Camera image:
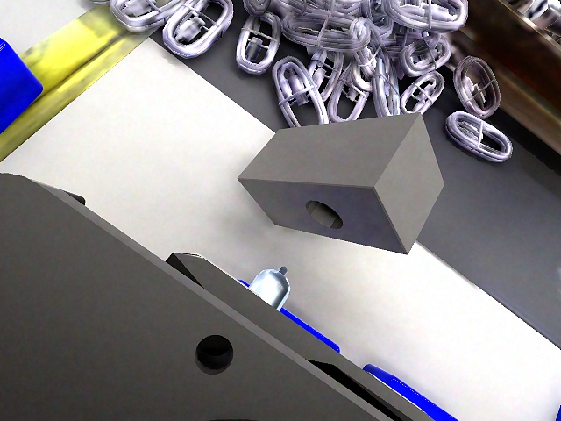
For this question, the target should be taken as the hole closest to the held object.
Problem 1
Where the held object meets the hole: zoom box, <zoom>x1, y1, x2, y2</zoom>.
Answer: <zoom>210, 150, 390, 330</zoom>
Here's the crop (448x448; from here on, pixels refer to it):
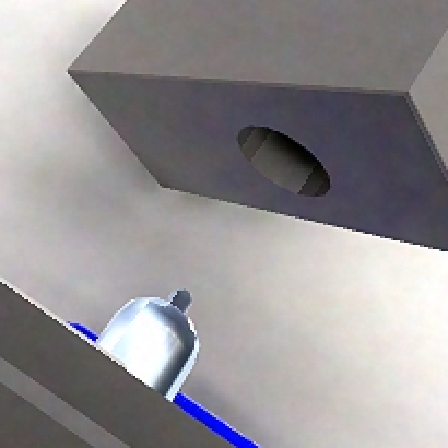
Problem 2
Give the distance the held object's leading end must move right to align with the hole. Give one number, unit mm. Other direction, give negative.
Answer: 2
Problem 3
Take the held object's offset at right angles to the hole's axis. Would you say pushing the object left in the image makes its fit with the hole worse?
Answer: Yes
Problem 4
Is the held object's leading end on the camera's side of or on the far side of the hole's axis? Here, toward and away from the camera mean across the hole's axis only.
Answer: Camera's side
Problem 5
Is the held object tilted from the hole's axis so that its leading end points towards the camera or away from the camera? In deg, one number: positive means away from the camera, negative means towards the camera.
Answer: 8
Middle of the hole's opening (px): (282, 162)
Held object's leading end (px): (186, 291)
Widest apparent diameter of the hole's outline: 107 px
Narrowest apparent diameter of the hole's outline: 46 px
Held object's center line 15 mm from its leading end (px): (146, 351)
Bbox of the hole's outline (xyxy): [236, 125, 330, 197]
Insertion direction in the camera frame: [0.56, -0.74, 0.37]
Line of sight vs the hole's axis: 64°
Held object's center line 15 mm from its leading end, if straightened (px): (144, 353)
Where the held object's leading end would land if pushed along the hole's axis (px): (280, 153)
